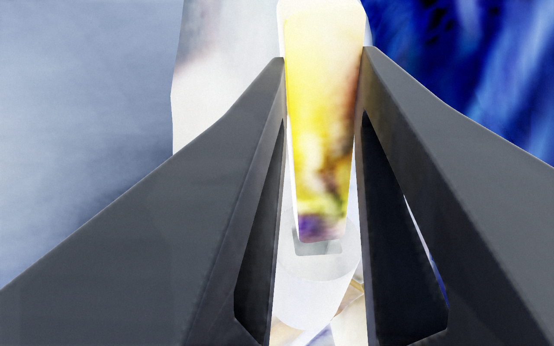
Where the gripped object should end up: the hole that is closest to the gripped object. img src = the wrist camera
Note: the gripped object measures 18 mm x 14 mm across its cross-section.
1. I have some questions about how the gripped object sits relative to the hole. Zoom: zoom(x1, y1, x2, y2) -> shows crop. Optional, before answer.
zoom(210, 60, 460, 310)
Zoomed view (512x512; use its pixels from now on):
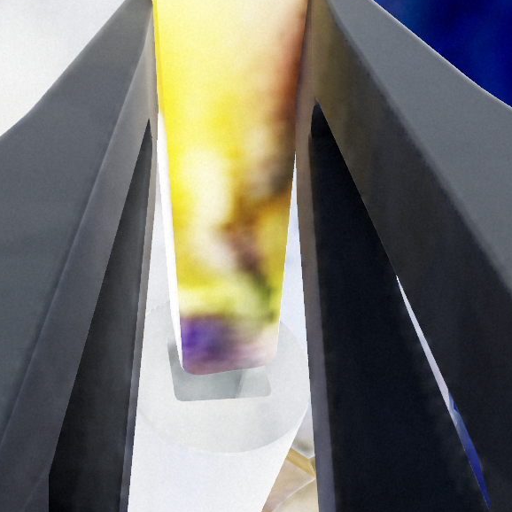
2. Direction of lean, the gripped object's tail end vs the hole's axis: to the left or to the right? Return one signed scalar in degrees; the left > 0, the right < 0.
+7.9
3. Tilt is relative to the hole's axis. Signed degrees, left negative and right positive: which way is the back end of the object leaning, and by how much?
-7.9°
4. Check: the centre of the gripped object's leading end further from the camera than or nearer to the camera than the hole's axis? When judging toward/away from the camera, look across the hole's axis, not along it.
nearer
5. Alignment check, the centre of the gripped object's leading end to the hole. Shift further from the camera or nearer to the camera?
further
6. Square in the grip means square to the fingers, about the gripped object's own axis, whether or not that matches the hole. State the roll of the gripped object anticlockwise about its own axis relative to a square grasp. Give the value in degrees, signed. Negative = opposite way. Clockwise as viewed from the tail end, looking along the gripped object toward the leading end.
+10.5
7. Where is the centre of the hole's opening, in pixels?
[217, 365]
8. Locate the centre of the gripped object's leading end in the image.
[222, 344]
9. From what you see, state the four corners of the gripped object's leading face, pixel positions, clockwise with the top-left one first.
[175, 321], [255, 310], [272, 368], [187, 380]
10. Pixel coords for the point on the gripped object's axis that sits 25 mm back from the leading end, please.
[222, 256]
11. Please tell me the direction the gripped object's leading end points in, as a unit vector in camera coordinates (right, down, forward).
[0.09, 0.71, 0.70]
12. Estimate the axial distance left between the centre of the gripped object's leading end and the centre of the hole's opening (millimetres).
10.7
